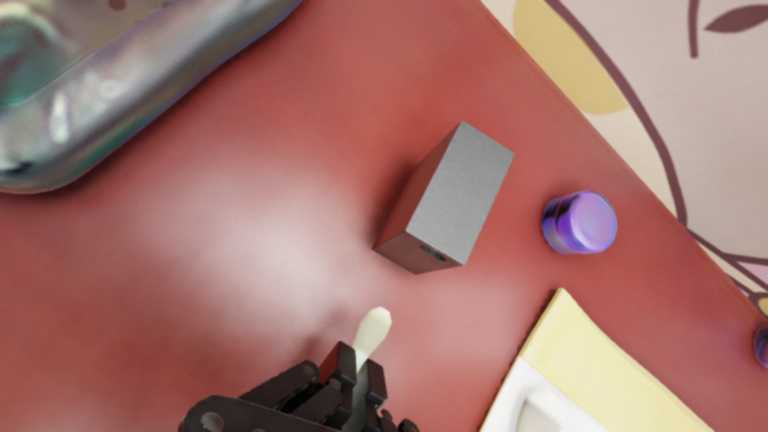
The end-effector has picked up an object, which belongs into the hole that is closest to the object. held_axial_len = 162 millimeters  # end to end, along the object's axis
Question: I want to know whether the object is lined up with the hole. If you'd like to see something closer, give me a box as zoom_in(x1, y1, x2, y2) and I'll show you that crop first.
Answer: zoom_in(310, 180, 520, 390)
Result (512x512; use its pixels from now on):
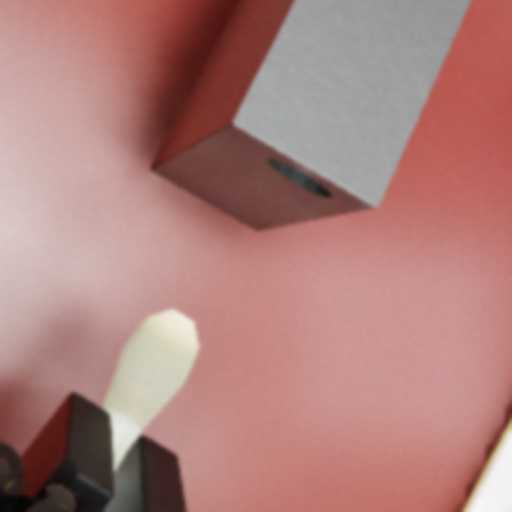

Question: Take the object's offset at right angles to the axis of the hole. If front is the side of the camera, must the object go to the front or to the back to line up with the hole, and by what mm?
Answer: To the front, 4.2 mm.

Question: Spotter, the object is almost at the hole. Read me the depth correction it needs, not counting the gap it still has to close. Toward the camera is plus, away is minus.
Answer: +4.2 mm

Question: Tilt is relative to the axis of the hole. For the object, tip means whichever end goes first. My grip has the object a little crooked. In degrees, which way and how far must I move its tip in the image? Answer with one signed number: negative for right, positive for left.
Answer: 4.7°

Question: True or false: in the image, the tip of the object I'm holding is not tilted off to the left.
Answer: True

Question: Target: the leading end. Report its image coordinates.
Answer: (183, 315)

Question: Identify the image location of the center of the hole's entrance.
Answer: (299, 178)

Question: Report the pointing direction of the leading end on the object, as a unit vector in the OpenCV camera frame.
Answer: [0.52, -0.83, 0.18]

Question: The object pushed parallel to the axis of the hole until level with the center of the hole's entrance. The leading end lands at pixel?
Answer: (258, 165)
